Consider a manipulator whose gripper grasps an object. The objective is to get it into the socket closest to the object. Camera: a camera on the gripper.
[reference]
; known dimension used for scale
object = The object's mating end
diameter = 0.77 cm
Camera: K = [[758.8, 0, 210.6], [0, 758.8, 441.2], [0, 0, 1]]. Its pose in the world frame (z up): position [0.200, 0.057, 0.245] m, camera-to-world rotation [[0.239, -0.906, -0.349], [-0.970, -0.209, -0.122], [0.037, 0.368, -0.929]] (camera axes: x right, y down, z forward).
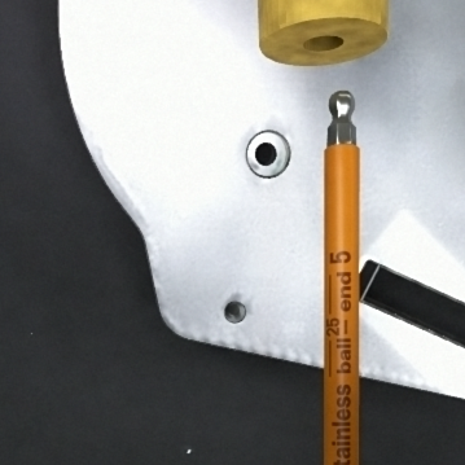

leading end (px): [341, 93]
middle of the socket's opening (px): [323, 43]
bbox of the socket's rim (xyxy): [303, 35, 343, 51]
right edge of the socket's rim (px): [343, 41]
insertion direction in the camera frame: [-0.04, -0.99, -0.13]
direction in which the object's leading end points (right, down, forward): [-0.01, -1.00, -0.08]
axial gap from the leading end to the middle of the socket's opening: 10.6 mm
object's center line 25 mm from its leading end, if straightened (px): [343, 211]
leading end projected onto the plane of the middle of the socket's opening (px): [341, 41]
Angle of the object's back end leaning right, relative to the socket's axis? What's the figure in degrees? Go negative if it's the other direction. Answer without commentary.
-1
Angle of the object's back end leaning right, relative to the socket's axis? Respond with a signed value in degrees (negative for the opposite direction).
-1
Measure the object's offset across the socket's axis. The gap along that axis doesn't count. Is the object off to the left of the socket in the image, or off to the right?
It's off to the right.
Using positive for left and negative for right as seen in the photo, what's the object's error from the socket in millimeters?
-3.8 mm
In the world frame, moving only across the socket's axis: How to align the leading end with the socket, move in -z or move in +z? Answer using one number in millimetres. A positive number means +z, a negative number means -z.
-0.8
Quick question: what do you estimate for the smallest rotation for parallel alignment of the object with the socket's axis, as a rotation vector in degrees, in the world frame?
[1, -3, 2]
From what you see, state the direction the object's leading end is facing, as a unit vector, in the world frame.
[0.93, 0.23, -0.29]
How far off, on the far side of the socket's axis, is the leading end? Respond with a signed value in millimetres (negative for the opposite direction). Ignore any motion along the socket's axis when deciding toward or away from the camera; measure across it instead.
-0.1
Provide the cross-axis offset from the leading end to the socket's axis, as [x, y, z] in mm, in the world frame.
[-1.2, 3.5, -0.8]
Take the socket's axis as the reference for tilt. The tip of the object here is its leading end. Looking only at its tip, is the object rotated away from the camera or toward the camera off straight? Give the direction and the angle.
Away from the camera, 3°
